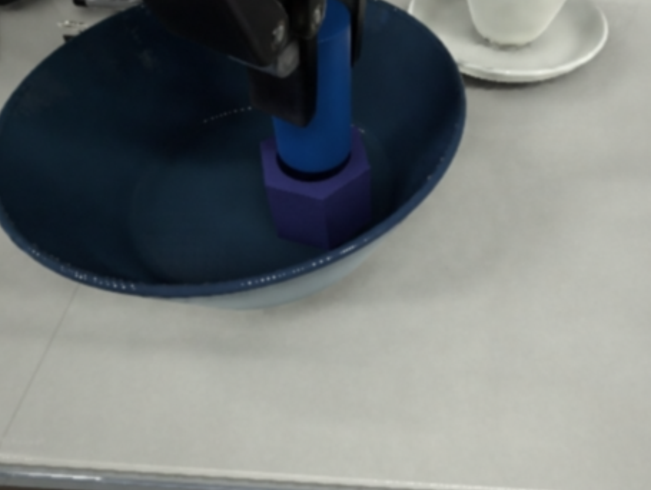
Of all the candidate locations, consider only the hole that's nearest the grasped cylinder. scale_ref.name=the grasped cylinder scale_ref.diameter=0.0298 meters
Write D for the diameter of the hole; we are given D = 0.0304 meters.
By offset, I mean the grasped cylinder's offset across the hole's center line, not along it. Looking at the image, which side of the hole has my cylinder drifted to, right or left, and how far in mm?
Right, 0.9 mm
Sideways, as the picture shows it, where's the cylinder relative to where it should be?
Too far right
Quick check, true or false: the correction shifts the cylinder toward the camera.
True
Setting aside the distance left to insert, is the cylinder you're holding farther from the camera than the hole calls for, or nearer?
Farther
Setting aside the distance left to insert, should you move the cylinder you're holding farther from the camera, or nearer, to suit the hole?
Nearer
